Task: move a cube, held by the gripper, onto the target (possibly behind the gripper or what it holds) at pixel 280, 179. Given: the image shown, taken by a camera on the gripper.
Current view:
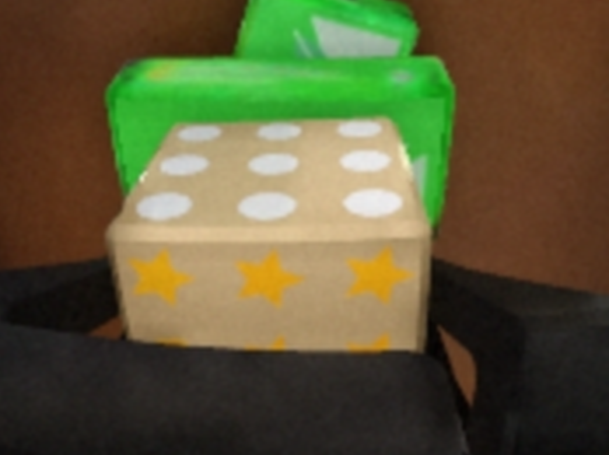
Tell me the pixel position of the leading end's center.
[286, 218]

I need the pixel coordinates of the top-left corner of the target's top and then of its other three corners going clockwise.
[106, 94], [453, 93], [436, 248], [132, 246]

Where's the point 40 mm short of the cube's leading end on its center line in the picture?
[277, 315]

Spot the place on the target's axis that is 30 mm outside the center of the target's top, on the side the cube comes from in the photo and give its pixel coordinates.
[273, 257]

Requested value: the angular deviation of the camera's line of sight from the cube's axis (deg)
29°

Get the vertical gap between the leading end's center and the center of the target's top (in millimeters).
5.3 mm

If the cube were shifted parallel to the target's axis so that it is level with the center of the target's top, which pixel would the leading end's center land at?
[287, 206]

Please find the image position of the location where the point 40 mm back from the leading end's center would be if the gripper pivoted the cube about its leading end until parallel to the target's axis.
[279, 336]

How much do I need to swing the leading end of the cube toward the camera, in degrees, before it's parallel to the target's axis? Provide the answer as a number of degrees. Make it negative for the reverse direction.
8

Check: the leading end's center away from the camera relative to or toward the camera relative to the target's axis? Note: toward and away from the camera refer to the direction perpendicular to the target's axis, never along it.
Away

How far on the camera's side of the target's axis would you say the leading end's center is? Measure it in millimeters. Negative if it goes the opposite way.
-8.1

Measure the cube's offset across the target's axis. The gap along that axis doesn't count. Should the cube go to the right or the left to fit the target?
It should go to the left.

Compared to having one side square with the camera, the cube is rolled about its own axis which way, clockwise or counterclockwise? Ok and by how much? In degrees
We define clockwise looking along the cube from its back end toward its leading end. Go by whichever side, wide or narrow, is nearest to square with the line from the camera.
Counterclockwise, 8°

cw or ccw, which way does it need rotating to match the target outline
cw

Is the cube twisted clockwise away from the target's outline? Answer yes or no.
No
